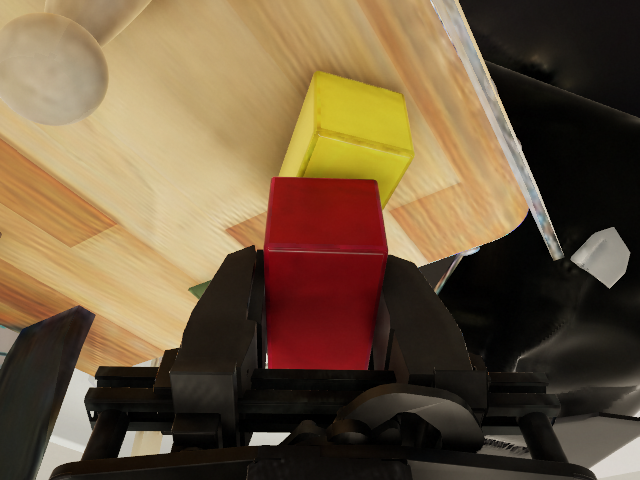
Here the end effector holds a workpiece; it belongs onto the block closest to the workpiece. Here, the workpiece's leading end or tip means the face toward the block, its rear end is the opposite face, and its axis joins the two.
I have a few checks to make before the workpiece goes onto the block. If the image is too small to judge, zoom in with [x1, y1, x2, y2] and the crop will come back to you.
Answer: [190, 60, 520, 390]
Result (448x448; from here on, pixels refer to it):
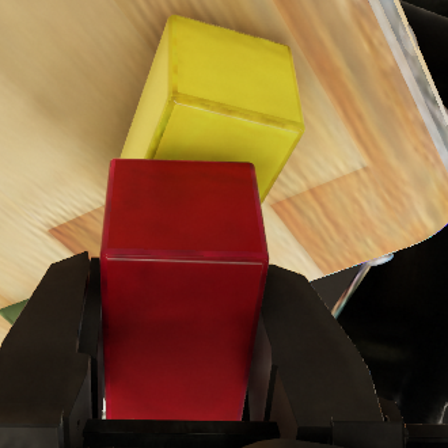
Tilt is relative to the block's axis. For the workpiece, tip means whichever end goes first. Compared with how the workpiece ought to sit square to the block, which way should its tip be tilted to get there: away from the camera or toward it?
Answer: Toward it
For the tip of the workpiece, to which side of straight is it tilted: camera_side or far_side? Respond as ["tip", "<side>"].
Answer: ["tip", "far_side"]
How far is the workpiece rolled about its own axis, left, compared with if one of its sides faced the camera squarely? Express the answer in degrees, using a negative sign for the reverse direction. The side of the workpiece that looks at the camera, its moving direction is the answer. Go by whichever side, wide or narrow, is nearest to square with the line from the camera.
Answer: -3
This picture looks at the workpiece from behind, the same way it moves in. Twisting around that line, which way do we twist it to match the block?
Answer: Clockwise.
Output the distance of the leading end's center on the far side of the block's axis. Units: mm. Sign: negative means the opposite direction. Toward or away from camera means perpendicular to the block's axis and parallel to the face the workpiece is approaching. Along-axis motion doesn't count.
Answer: 10.0
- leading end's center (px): (176, 265)
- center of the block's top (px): (192, 213)
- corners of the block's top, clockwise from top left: (169, 95), (309, 129), (208, 299), (98, 279)
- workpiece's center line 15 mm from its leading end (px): (176, 313)
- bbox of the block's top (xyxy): [98, 95, 309, 299]
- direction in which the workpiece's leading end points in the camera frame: [-0.01, -0.66, 0.75]
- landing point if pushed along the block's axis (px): (175, 242)
